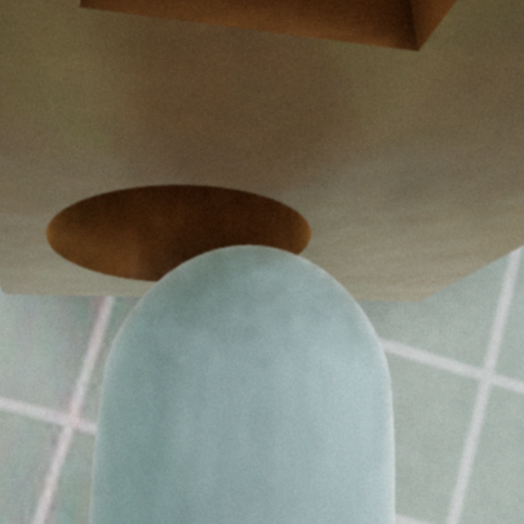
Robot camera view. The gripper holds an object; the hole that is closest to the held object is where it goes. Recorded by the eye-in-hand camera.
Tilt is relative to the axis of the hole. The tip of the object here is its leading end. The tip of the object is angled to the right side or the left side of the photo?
It is angled to the right side.
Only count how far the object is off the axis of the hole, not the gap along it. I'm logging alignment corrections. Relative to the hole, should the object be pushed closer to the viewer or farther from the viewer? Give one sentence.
It should be pushed farther from the viewer.
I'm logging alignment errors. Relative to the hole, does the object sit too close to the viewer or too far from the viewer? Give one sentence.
It sits too close to the viewer.
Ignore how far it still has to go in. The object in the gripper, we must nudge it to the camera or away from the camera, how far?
Away from the camera, 4.2 mm.
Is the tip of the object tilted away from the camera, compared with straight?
No
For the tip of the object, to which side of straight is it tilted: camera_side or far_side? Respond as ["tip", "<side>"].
["tip", "camera_side"]
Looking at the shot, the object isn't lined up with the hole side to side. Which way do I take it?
Left
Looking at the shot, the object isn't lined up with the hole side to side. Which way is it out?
Right
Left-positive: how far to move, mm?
8.2 mm
